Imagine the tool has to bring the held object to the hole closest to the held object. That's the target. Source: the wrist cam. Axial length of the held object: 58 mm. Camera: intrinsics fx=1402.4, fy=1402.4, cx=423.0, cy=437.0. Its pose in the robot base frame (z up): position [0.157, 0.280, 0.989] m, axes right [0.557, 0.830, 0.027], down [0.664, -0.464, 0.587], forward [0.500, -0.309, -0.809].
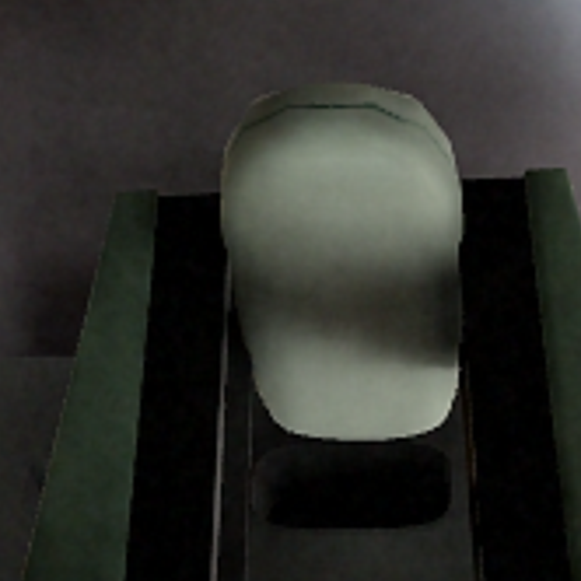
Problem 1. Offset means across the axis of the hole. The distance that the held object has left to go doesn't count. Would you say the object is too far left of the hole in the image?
No
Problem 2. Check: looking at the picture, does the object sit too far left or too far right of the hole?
Too far right
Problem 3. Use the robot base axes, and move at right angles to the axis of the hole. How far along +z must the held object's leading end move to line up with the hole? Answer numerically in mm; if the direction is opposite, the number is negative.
4.2
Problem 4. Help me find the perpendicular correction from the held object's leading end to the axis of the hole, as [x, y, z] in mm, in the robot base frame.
[0.2, -2.5, 4.2]
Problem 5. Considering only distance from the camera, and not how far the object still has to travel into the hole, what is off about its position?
It is too far from the camera
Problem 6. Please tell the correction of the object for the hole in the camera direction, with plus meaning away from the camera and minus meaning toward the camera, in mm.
-4.2 mm
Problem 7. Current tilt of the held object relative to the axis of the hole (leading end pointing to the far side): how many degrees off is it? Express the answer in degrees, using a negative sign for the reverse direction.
4
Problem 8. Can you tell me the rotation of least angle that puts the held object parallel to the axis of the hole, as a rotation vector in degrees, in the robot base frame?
[-2, -4, 1]
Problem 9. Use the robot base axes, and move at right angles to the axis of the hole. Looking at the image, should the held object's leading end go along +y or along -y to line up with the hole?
-y
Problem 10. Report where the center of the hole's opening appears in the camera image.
x=352, y=484
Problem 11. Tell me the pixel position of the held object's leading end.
x=363, y=427
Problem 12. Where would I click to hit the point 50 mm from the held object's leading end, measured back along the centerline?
x=337, y=164
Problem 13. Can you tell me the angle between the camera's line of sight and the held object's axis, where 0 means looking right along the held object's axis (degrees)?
31°
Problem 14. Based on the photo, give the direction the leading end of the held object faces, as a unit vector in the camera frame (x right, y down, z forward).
[0.01, 0.51, 0.86]
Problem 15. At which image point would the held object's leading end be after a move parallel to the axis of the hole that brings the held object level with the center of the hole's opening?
x=366, y=455
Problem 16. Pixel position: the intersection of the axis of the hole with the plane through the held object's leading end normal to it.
x=348, y=456
